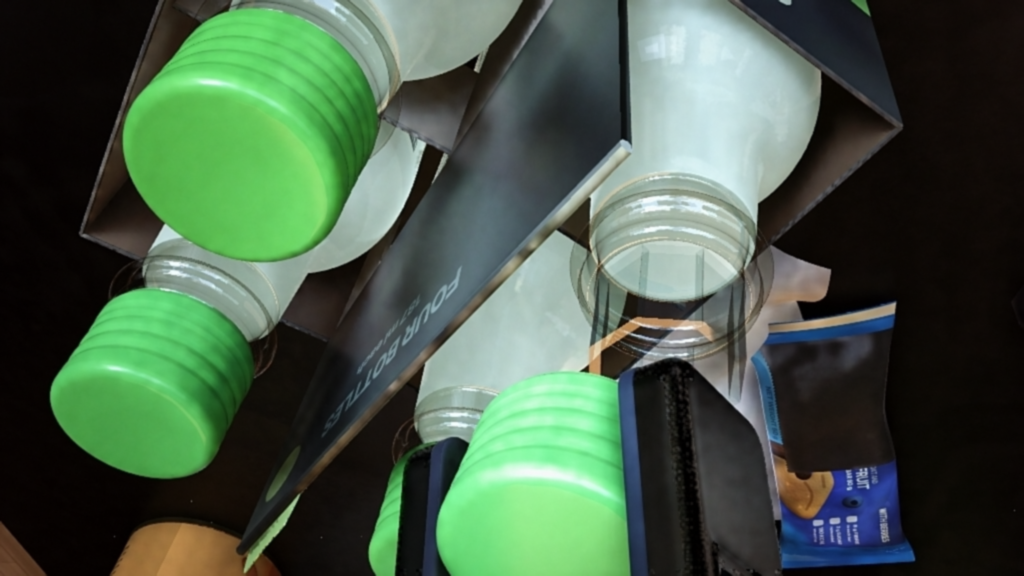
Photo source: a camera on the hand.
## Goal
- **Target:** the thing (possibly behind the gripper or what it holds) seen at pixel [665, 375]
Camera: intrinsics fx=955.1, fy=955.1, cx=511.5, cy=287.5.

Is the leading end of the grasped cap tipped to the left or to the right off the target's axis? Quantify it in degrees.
right, 6°

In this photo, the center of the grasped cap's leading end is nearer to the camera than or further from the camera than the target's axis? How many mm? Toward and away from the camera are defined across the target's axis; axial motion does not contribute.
further, 1.7 mm

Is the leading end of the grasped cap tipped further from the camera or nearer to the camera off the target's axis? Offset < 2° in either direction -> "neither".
further

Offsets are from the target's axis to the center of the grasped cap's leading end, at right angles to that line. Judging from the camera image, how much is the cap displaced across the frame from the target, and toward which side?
9.0 mm toward the left

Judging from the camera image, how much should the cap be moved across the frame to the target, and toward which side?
9.0 mm toward the right
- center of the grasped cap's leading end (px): (582, 456)
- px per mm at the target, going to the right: 8.1
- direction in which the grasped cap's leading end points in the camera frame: [0.25, -0.50, 0.83]
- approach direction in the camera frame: [0.16, -0.65, 0.74]
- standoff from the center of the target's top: 12.8 mm
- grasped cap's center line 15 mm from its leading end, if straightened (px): (568, 567)
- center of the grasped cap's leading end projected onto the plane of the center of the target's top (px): (592, 377)
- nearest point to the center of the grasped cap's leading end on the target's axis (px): (661, 455)
